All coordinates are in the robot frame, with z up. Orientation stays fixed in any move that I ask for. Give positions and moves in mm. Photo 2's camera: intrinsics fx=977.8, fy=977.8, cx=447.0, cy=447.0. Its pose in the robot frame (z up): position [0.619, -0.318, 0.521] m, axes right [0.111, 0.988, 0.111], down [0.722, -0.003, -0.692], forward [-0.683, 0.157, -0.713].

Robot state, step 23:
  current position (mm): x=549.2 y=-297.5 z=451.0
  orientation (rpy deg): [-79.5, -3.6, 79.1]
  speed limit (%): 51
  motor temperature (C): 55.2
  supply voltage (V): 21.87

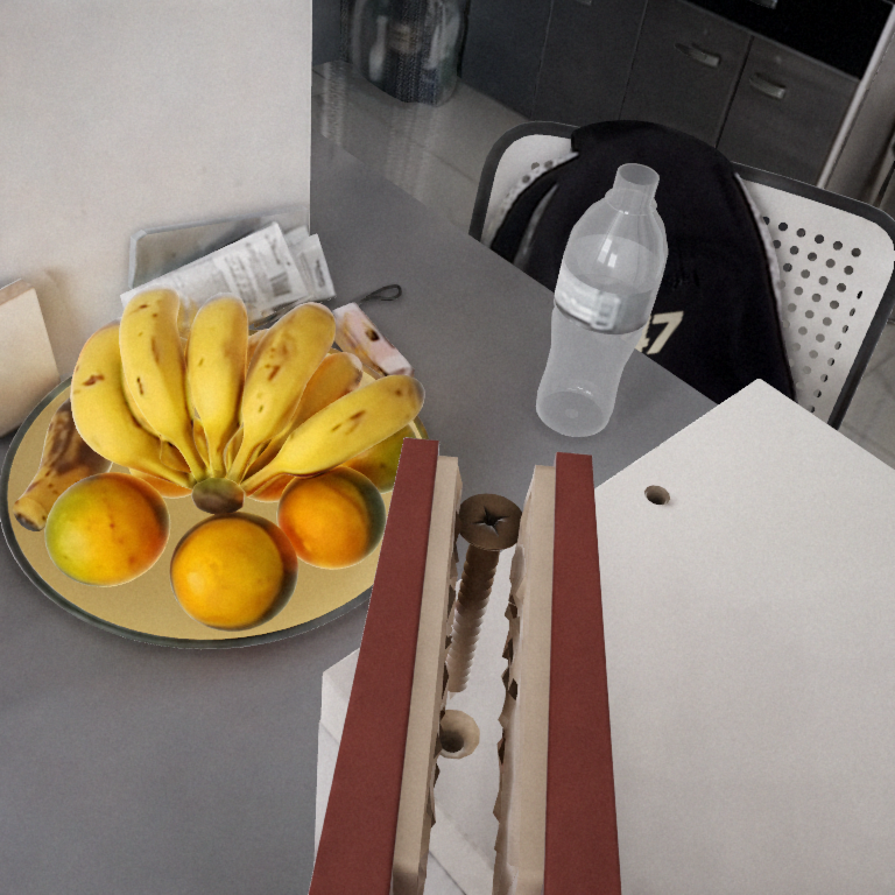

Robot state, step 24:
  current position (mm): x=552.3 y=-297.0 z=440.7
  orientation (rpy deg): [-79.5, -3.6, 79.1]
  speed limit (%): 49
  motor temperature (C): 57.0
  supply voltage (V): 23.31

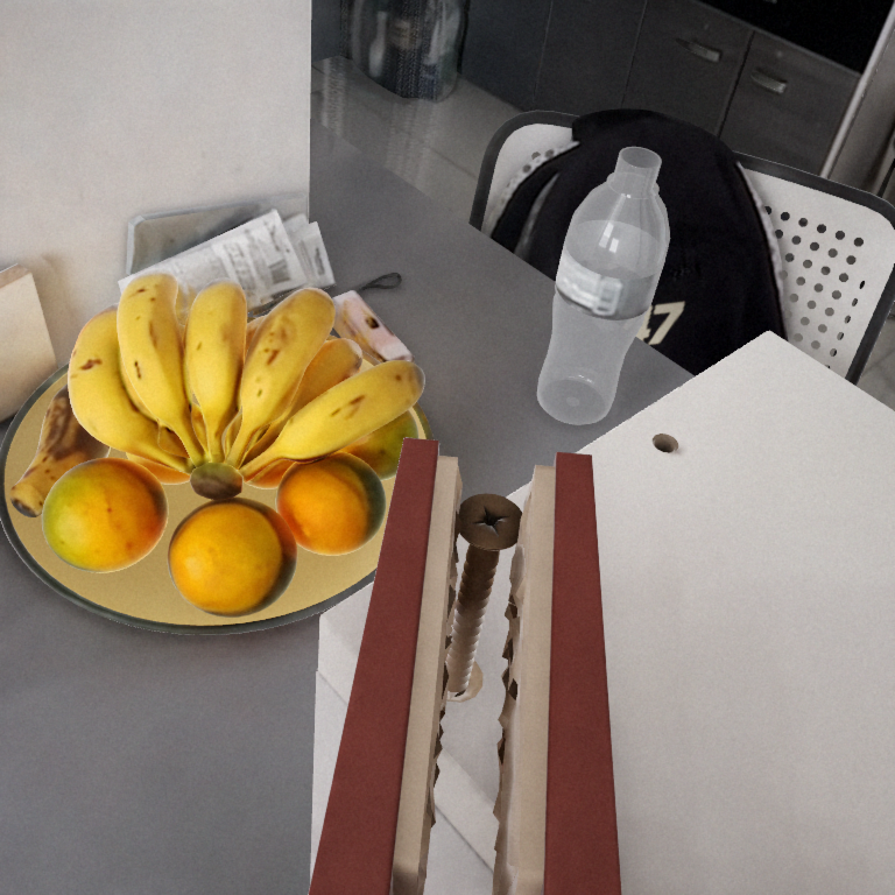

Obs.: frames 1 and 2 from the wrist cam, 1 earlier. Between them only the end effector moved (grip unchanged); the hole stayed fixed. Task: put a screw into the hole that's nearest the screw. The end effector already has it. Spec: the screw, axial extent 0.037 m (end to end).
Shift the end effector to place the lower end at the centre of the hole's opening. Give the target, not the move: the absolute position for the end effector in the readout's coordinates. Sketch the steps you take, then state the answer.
Now at x=552.3 y=-297.0 z=440.7
Move by x=-5.9 y=1.9 z=-4.5
x: 552.3 - 5.9 = 546.4
y: -297.0 + 1.9 = -295.1
z: 440.7 - 4.5 = 436.2
=> x=546.4 y=-295.1 z=436.2
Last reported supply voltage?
23.31 V
